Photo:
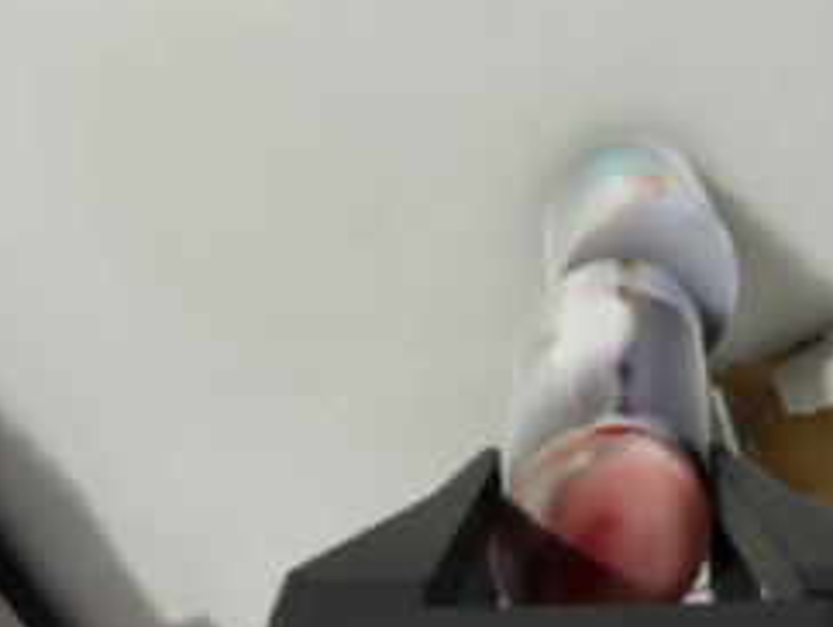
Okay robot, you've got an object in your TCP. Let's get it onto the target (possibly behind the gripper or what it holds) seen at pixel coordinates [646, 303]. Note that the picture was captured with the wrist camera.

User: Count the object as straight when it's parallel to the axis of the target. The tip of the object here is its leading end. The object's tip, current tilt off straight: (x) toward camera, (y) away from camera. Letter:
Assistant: y
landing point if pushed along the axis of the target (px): [605, 355]
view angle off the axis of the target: 27°
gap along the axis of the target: 3.0 mm
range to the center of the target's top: 24.0 cm
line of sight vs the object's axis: 27°
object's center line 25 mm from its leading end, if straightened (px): [620, 423]

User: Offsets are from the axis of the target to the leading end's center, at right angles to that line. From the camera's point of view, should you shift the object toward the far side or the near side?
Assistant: The near side

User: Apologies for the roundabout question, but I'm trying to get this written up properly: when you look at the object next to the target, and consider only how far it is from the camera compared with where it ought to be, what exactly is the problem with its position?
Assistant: It's too far from the camera
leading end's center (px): [607, 362]
